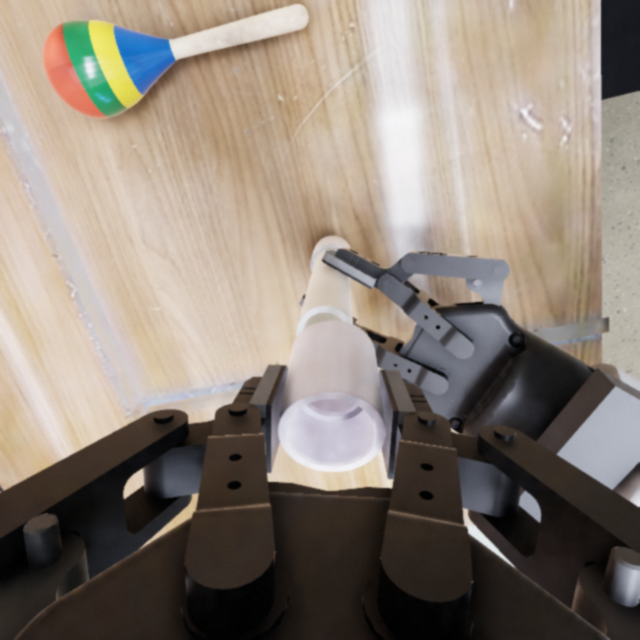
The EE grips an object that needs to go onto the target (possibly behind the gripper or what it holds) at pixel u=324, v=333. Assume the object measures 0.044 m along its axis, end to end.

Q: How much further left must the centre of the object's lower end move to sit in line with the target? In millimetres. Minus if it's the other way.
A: 4
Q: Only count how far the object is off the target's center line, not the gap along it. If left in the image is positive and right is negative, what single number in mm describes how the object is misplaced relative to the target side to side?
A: -4 mm
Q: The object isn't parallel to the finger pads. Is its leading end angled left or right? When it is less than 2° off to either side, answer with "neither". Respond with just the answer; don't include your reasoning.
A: neither
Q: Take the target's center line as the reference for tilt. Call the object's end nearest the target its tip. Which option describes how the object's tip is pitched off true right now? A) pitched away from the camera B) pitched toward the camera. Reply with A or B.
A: B
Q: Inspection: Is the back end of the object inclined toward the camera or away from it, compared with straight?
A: The back end is inclined 9° away from the camera.
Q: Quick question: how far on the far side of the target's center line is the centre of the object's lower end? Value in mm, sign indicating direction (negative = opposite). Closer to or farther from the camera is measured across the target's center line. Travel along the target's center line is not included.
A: -2
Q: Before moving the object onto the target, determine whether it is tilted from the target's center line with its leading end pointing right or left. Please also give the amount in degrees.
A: 1° left
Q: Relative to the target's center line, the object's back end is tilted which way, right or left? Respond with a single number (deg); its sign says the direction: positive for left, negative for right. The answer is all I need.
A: -1
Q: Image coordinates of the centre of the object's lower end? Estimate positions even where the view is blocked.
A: (333, 356)
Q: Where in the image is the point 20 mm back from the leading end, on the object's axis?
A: (332, 387)
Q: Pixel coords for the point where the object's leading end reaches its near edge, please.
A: (336, 319)
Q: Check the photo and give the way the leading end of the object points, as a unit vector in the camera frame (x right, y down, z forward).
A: [0.04, -0.49, 0.87]
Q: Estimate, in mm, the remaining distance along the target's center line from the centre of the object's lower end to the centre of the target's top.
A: 28 mm
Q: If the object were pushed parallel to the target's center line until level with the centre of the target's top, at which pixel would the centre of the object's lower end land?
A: (334, 330)
